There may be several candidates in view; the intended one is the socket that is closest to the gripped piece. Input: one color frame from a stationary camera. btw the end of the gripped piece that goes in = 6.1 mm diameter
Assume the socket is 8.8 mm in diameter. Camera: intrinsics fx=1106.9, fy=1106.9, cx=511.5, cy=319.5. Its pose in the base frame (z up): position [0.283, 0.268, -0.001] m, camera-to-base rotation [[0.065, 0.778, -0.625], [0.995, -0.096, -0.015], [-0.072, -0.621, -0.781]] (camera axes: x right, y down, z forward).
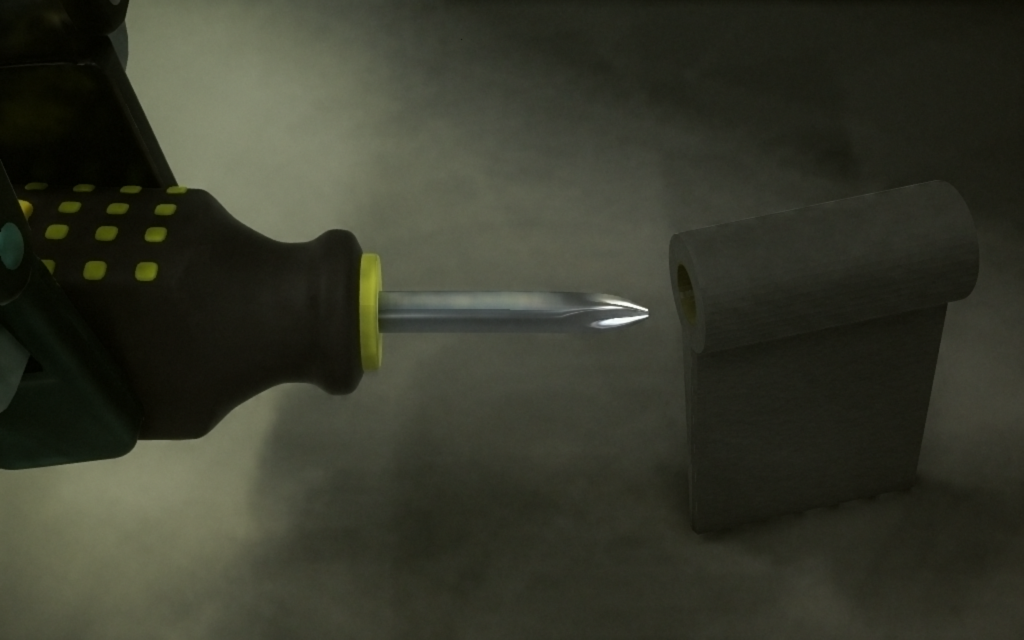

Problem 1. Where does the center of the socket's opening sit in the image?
(686, 293)

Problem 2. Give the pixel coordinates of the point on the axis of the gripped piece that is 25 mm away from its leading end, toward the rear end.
(476, 312)

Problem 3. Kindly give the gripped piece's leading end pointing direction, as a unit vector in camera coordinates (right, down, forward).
[1.00, 0.01, 0.06]

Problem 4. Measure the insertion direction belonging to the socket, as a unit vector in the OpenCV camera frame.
[0.98, -0.20, 0.07]

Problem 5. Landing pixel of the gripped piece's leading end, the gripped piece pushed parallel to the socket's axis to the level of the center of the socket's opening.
(688, 305)

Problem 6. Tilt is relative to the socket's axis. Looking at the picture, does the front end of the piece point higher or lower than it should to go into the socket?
lower

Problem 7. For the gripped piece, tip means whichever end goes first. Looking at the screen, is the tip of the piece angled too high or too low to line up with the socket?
Too low

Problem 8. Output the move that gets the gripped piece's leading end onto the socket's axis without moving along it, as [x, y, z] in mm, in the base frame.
[-1.0, -0.1, 1.4]

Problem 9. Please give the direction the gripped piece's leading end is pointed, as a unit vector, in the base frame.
[0.03, 0.99, -0.12]

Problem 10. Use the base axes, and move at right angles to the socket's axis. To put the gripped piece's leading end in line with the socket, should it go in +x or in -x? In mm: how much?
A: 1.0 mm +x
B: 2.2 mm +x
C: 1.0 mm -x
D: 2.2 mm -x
C

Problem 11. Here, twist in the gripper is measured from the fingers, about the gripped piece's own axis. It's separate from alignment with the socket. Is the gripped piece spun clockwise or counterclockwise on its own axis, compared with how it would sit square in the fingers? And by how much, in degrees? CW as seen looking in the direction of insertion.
24° counterclockwise

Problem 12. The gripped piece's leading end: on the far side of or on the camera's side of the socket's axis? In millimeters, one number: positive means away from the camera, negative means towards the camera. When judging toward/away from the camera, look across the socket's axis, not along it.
0.5

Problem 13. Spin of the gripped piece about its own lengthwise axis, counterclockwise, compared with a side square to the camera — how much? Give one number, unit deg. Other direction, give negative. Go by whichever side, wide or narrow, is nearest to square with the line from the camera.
-27
